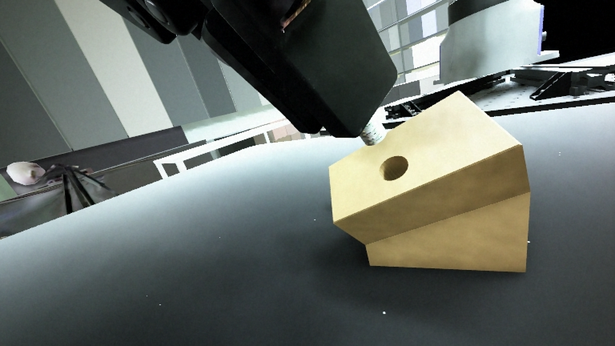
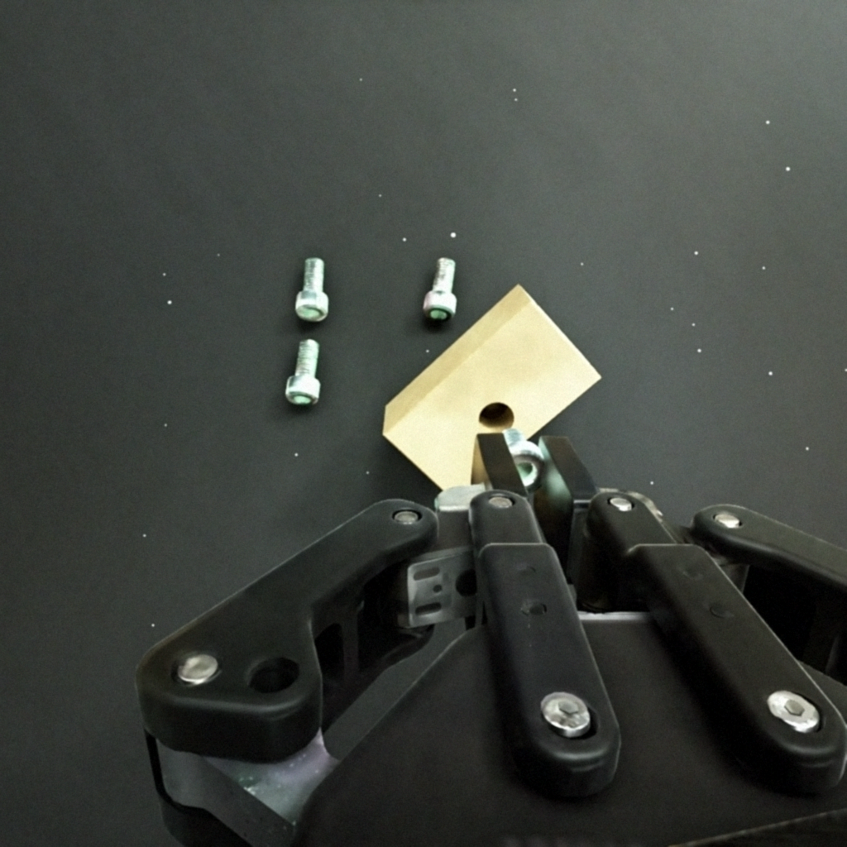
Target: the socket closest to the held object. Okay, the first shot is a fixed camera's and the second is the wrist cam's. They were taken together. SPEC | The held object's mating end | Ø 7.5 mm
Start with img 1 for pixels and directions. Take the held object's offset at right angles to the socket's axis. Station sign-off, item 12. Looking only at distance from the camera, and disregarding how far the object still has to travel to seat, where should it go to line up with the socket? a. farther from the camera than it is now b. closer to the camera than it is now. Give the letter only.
a

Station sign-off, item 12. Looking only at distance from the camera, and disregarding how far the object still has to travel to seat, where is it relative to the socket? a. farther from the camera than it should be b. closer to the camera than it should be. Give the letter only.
b

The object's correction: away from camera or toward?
Away from the camera.

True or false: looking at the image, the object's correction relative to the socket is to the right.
False

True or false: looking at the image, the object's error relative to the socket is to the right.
True
